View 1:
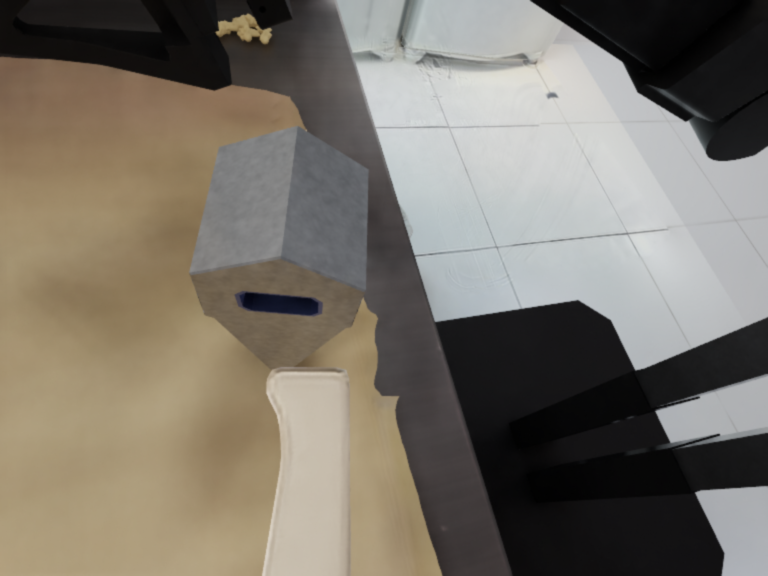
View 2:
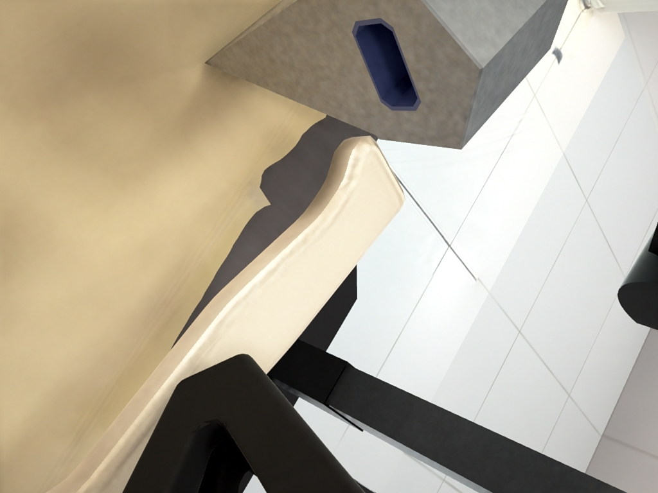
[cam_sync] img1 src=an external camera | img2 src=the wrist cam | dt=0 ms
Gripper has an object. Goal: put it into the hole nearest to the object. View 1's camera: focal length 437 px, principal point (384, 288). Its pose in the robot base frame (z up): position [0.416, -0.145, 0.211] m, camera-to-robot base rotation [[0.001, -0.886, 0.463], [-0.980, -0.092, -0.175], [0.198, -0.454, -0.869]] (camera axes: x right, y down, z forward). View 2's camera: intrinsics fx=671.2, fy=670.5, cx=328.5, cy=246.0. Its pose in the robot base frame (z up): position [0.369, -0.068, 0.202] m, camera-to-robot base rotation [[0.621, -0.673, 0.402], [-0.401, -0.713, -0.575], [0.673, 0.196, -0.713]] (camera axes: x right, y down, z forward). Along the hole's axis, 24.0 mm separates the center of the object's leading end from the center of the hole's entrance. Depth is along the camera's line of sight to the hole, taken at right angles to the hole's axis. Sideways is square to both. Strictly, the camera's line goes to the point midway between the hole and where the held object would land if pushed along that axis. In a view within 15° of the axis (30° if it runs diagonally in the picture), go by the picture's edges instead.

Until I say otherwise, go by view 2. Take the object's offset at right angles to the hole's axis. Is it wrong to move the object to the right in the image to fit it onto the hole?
Yes
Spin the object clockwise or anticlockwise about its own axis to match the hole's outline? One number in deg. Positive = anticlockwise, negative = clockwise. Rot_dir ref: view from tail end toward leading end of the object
-5
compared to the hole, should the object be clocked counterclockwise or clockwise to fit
clockwise
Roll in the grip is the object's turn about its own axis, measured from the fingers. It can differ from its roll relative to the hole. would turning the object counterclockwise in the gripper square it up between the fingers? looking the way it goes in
no
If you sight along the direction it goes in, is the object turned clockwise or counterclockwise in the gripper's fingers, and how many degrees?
Counterclockwise, 7 degrees
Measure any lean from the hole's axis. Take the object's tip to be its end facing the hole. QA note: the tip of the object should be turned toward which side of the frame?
Right
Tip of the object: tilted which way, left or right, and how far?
2° to the left
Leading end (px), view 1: (310, 370)
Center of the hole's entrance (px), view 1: (280, 304)
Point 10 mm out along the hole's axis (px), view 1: (276, 334)
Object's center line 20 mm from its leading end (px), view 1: (306, 450)
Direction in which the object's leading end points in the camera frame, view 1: [-0.03, -0.88, 0.48]
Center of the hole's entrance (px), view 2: (386, 67)
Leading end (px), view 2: (381, 166)
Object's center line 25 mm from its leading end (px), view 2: (315, 241)
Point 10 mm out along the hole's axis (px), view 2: (362, 90)
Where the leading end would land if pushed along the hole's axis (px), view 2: (439, 105)
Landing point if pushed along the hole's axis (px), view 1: (317, 289)
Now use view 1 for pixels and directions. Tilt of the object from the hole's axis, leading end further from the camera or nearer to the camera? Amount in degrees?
1 deg further
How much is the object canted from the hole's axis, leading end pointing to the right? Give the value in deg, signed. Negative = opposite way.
-1
